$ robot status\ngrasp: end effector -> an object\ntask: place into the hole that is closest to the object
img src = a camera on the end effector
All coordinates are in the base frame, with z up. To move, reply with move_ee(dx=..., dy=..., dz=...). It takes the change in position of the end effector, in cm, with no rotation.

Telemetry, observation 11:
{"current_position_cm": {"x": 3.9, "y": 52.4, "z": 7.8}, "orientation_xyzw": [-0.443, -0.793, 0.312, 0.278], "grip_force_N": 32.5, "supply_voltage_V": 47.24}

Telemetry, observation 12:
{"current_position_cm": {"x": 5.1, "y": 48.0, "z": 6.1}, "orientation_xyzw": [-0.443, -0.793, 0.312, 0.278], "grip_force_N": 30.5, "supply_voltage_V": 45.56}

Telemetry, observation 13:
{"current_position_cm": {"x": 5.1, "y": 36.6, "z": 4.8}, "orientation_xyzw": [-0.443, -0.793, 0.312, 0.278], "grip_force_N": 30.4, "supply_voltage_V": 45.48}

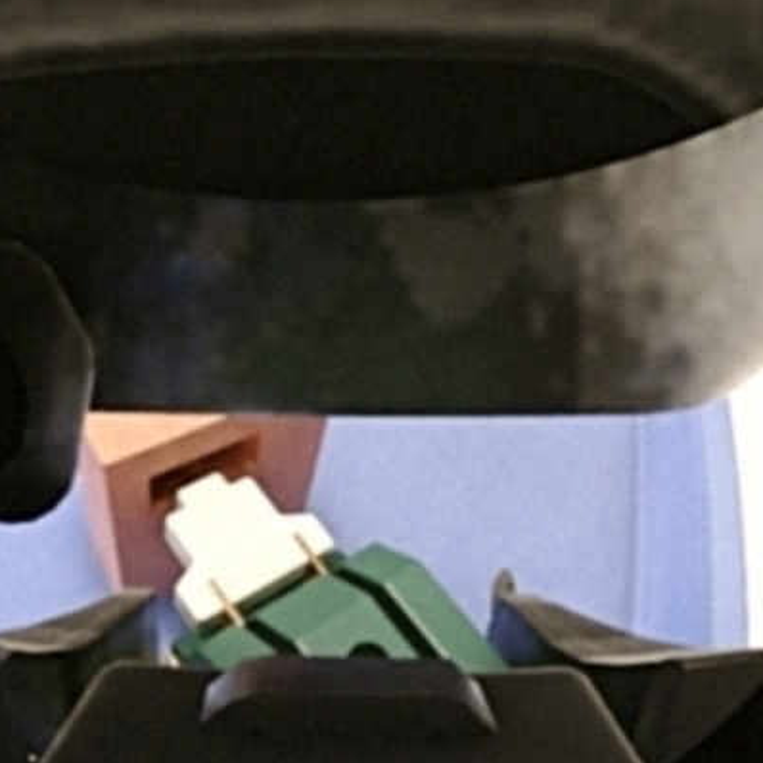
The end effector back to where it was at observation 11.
move_ee(dx=-1.2, dy=15.8, dz=3.0)
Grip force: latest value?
30.4 N
